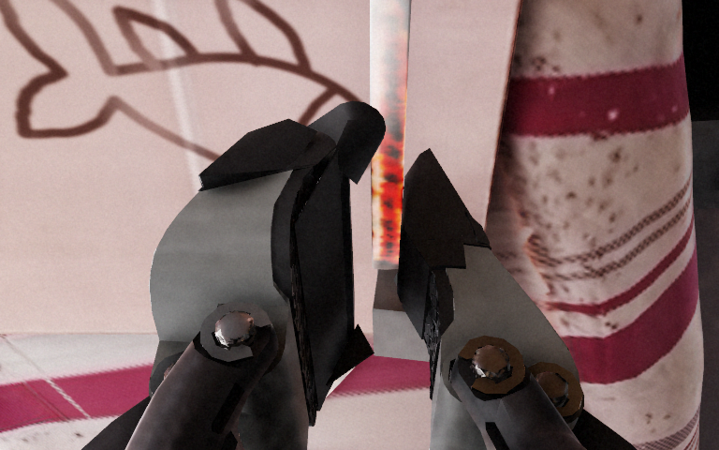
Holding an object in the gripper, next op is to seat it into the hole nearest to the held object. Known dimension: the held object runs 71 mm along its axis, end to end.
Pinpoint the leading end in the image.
(386, 268)

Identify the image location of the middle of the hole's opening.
(416, 280)

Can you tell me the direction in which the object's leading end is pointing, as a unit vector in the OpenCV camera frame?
[0.02, 0.70, 0.71]

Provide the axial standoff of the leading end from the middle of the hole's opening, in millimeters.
7.6

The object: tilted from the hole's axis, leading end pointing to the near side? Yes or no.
Yes

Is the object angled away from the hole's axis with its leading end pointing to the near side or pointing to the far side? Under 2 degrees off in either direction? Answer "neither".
Near side

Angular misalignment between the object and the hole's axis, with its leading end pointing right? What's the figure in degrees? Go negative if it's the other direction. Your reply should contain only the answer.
0

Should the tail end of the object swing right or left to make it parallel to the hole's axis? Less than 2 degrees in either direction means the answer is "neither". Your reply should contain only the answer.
neither

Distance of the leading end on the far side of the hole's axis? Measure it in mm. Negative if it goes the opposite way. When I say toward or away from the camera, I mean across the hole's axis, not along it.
-1.8

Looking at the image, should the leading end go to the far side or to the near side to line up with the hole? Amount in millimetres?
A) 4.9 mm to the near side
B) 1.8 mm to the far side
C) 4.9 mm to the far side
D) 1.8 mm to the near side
B
